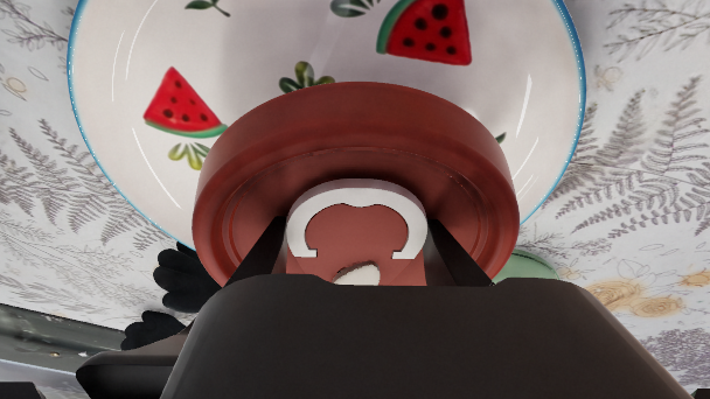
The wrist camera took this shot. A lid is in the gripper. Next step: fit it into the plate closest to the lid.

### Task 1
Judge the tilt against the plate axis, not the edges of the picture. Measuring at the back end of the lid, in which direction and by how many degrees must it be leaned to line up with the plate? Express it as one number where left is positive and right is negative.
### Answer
+3°
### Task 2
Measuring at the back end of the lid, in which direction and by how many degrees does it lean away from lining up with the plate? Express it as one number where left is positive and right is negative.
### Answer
-3°
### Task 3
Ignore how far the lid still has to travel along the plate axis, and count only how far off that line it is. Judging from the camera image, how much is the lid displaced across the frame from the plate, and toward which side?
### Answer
13.7 mm toward the right
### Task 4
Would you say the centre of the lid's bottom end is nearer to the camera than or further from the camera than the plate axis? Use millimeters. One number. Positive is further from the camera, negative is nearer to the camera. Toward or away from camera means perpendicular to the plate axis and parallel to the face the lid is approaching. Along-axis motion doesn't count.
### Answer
0.1
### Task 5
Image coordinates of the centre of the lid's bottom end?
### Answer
(353, 213)
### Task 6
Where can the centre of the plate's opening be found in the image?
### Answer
(323, 161)
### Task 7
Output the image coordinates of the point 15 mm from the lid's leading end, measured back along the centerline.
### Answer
(354, 244)
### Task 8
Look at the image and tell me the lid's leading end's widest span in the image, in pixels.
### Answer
312
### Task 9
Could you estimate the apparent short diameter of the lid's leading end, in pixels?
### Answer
211
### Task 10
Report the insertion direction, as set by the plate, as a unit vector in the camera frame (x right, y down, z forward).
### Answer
[0.05, -0.76, 0.65]
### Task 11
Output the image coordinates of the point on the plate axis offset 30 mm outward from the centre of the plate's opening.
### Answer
(317, 214)
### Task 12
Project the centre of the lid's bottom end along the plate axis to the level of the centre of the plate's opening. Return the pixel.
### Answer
(355, 163)
